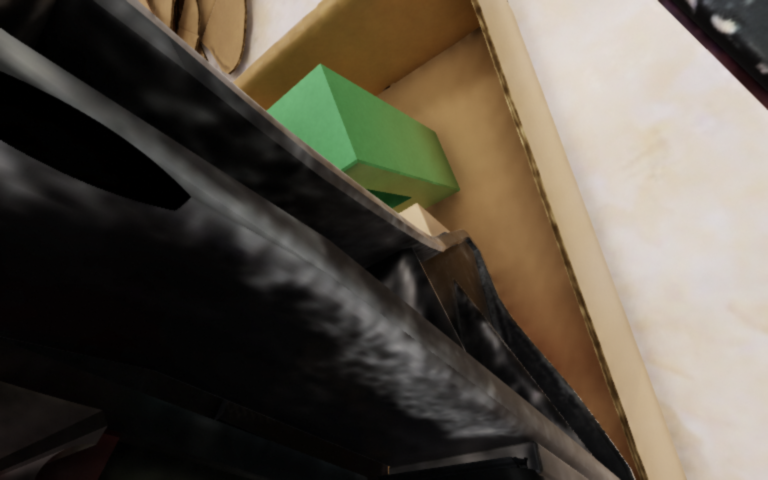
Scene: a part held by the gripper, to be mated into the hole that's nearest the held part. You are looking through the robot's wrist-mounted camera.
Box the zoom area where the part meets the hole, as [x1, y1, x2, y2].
[240, 50, 550, 360]
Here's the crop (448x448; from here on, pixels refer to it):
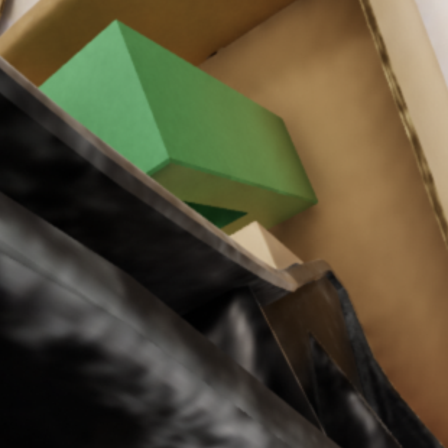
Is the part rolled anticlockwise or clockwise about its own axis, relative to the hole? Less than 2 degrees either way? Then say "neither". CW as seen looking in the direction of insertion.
clockwise
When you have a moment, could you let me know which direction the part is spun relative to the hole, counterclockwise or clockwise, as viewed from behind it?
Clockwise
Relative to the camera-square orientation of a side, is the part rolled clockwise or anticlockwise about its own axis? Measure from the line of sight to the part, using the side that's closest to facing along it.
anticlockwise
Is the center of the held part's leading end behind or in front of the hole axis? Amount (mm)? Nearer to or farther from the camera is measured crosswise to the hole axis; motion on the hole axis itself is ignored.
4.2 mm in front
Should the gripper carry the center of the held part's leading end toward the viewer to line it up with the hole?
no
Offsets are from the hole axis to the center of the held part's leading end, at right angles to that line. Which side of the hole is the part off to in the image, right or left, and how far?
Right, 13.3 mm
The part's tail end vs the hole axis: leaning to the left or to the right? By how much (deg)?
2 degrees left
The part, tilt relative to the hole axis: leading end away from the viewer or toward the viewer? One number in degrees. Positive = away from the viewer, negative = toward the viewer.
18
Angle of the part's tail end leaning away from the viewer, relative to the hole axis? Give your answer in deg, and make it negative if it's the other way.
-18
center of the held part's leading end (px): (231, 273)
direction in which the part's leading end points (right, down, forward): [-0.28, -0.83, 0.49]
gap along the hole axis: 16.0 mm
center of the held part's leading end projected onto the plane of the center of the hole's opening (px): (209, 215)
